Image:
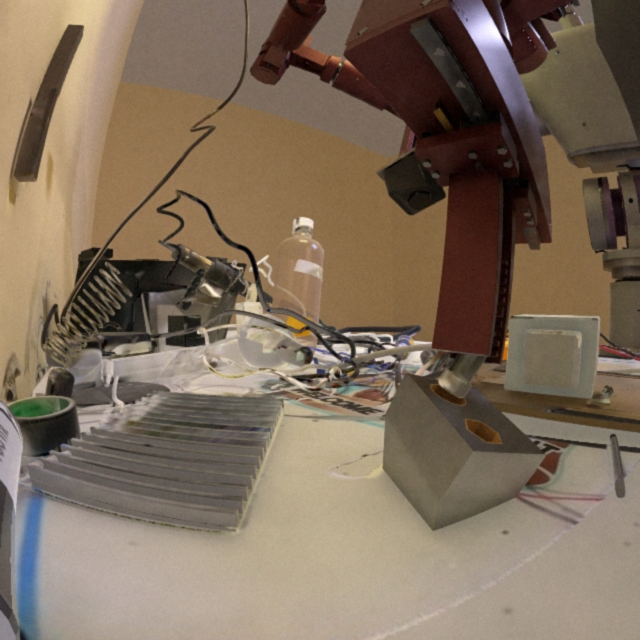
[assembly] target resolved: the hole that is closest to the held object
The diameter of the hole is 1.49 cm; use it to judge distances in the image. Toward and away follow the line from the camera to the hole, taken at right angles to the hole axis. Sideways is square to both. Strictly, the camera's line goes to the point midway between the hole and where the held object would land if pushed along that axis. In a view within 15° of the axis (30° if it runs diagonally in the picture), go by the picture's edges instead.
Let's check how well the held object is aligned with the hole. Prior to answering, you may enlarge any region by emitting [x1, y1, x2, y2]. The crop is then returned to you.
[390, 330, 490, 430]
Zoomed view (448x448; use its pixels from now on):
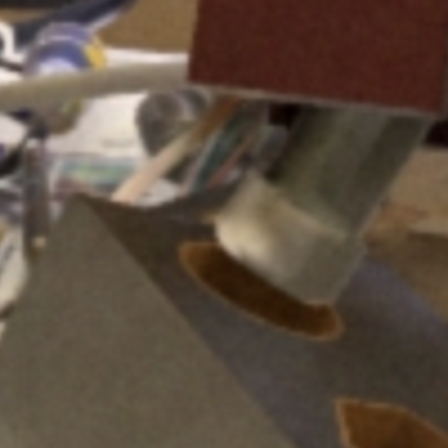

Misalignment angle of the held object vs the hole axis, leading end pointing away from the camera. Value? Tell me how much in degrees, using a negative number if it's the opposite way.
-9

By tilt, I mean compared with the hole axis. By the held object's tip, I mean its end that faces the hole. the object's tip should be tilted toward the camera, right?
no

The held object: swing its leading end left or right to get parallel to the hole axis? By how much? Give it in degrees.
6° right

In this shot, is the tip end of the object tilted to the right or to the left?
It's tilted to the left.
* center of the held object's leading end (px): (268, 271)
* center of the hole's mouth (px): (261, 289)
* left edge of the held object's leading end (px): (209, 230)
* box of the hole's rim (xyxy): [186, 245, 335, 335]
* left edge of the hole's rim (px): (186, 249)
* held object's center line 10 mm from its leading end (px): (332, 173)
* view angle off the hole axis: 73°
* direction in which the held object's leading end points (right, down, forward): [-0.49, 0.85, 0.16]
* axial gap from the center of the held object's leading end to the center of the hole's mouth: 1.9 mm
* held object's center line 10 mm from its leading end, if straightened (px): (320, 169)
